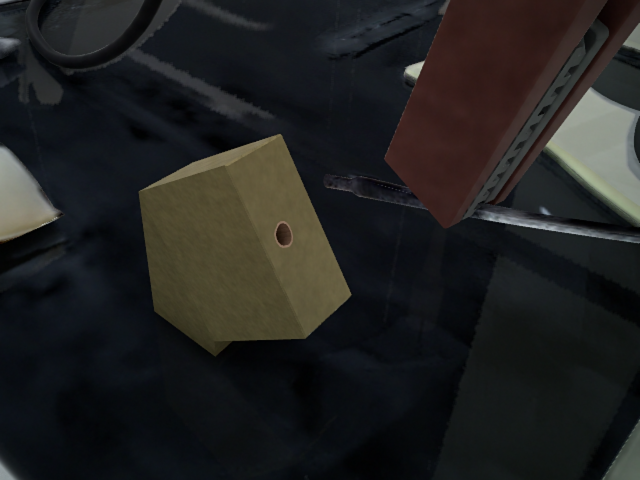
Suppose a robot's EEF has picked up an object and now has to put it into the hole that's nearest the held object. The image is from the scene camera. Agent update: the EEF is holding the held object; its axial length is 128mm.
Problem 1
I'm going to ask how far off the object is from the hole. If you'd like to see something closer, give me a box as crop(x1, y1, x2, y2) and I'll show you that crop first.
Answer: crop(260, 90, 440, 270)
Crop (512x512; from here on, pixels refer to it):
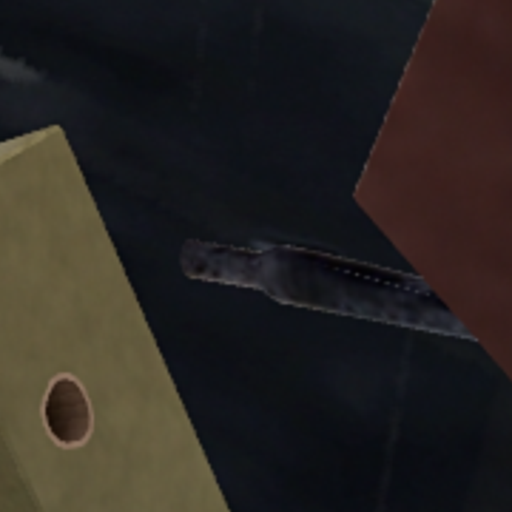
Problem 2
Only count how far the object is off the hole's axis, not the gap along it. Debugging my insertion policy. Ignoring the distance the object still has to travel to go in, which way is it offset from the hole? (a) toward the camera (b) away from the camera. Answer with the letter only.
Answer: b
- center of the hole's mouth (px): x=68, y=411
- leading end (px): x=186, y=258
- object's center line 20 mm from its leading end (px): x=384, y=290
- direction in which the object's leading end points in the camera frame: [-0.72, -0.18, 0.67]
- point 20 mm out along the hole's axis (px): x=245, y=379
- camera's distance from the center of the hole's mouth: 16.6 cm
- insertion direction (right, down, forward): [-0.72, 0.12, 0.68]
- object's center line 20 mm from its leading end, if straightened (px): x=384, y=209
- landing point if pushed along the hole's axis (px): x=71, y=286
